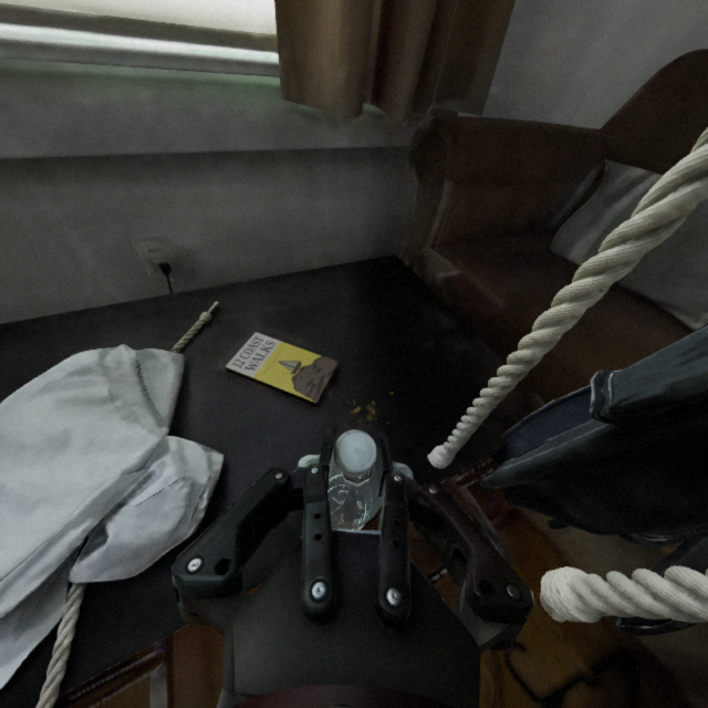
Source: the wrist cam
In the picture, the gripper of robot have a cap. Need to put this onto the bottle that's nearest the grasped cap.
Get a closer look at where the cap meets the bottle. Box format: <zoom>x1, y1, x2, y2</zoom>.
<zoom>290, 410, 410, 530</zoom>
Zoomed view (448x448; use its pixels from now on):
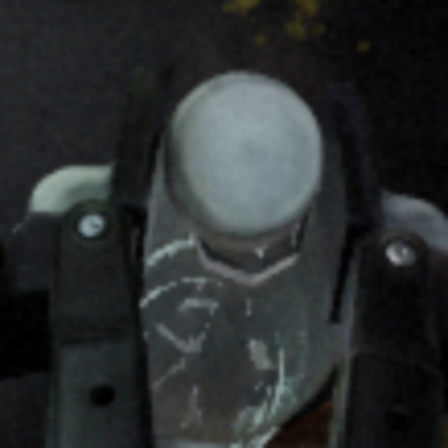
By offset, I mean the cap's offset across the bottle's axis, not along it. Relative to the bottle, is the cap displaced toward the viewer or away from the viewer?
Away from the viewer
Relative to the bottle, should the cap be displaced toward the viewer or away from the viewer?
Toward the viewer
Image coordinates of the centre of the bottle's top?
x=249, y=205
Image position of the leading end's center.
x=240, y=166
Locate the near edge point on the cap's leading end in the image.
x=215, y=246
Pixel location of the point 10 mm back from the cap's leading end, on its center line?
x=243, y=152
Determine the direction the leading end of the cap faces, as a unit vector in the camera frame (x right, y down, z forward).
[-0.06, 0.58, 0.81]
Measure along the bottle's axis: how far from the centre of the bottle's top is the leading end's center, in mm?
Hard to tell at this size: probably 0 to 9 mm. A closer look would settle it.
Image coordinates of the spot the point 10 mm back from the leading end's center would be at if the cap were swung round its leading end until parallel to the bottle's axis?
x=245, y=149
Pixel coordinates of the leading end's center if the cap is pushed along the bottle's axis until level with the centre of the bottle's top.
x=239, y=171
